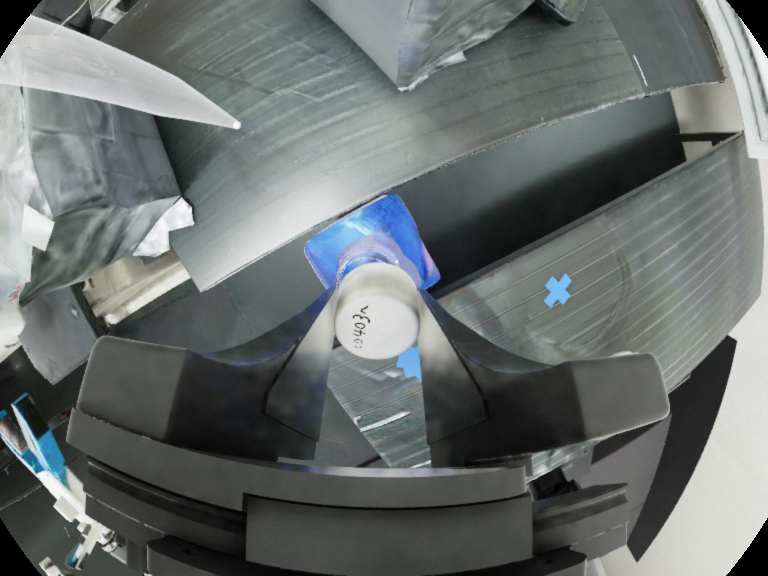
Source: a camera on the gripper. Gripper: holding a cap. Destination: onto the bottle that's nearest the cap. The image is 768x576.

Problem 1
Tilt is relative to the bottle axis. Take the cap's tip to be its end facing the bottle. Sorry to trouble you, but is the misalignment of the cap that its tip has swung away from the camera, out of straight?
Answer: No

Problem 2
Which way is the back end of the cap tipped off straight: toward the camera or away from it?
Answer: The back end is tipped away from the camera.

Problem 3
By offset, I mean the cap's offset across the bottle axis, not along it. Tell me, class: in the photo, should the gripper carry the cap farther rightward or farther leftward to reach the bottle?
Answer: It should carry it farther leftward.

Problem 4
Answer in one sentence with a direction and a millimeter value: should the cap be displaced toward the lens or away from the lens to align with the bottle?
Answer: It should be displaced 3.4 mm toward the lens.

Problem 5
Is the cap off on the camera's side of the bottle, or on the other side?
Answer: the other side
